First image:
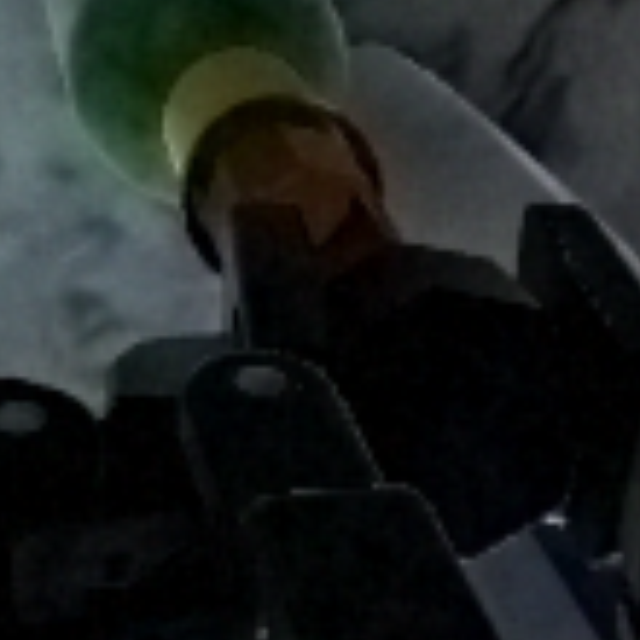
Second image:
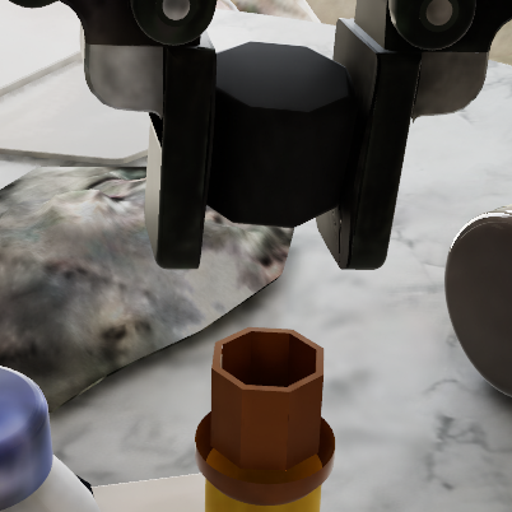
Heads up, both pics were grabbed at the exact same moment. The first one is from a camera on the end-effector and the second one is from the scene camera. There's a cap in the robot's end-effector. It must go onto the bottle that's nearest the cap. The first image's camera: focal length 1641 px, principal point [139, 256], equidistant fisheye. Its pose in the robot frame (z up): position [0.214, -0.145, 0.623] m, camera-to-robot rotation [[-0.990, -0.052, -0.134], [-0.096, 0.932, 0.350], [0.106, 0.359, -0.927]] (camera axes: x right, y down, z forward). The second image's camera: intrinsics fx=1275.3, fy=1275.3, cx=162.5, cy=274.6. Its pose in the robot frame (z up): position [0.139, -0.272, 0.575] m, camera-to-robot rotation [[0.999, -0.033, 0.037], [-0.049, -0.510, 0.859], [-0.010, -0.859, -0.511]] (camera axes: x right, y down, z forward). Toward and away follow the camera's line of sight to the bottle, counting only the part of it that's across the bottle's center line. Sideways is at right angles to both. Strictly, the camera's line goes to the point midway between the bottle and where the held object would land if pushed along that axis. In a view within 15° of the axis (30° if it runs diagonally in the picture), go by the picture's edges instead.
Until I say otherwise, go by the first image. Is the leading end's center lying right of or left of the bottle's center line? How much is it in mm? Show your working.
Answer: Leading end at [409, 363], bottle at [312, 250]
Gap along the axis ≈ 36.2 mm
Pushed straight on, it lands at [333, 238]
Its miss has a component of 23.8 px right
Scale that way ≈ 8.23 px/mm
Offset = 23.8 / 8.23 = 2.9 mm
So: right, 2.9 mm

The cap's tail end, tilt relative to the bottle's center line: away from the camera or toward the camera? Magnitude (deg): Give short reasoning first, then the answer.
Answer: Leading end at [409, 363]
20 mm back along its center line: [452, 430]
If it were straight, that would be at [464, 455]
The difference has a component of 26.4 px toward the camera
At about 9.29 px/mm, that's 26.4 / 9.29 = 2.8 mm
Its tail end leans asin(2.8 / 20) = 8° that way, so its leading end points away from the camera
So: toward, 8 deg
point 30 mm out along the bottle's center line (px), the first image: [370, 351]
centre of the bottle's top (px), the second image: [268, 358]
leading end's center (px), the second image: [262, 187]
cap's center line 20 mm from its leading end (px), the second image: [277, 83]
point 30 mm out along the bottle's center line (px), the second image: [274, 215]
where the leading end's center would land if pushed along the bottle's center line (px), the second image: [256, 363]

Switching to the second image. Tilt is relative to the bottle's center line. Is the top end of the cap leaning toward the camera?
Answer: Yes
